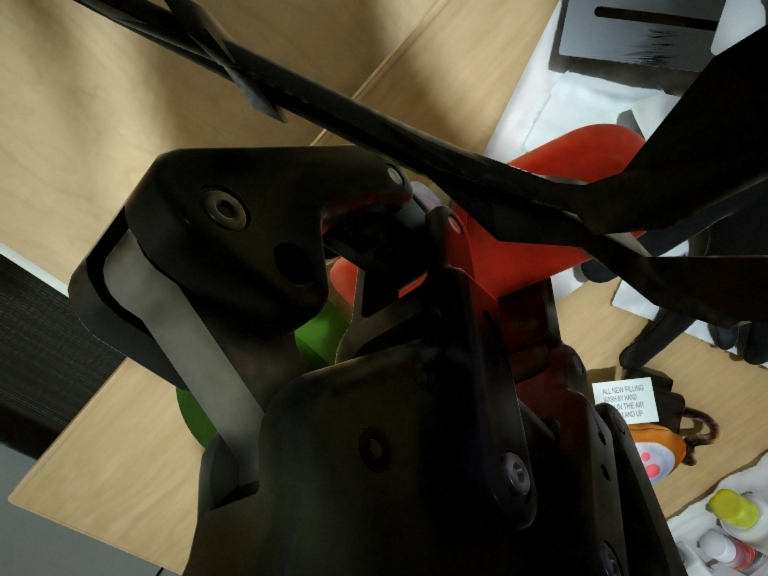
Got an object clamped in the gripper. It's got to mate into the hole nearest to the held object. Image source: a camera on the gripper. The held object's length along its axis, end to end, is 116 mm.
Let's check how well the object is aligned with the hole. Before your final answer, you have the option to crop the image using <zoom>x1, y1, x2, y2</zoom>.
<zoom>150, 80, 510, 440</zoom>
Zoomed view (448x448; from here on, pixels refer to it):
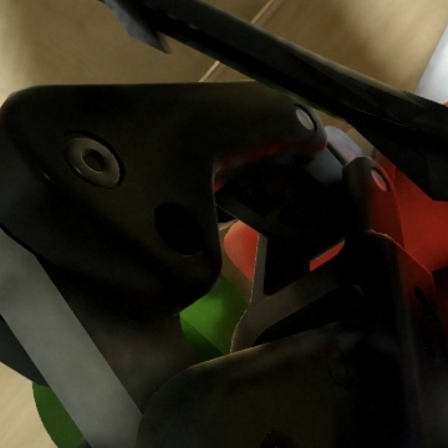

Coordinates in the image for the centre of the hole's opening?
[182, 354]

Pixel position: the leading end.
[269, 270]

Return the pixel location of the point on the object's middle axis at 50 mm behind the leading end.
[378, 219]

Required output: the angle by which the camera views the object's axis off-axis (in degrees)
43 degrees

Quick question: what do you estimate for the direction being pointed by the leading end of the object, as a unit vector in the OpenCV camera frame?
[-0.65, 0.30, 0.70]

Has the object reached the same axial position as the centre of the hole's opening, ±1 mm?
No

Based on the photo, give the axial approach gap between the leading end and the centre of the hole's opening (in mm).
27.6 mm

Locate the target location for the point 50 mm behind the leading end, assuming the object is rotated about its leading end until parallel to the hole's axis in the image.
[383, 215]

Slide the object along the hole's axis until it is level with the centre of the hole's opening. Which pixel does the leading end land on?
[221, 293]

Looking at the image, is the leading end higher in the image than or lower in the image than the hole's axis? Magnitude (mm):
Higher, 14.2 mm

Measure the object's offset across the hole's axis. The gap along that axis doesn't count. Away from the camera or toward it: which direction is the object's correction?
Toward the camera.

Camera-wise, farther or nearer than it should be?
Farther

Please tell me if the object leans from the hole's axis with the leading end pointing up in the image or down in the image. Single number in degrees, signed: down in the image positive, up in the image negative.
-1

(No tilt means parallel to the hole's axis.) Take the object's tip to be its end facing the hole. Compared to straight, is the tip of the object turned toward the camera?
No

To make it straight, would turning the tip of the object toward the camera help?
Yes
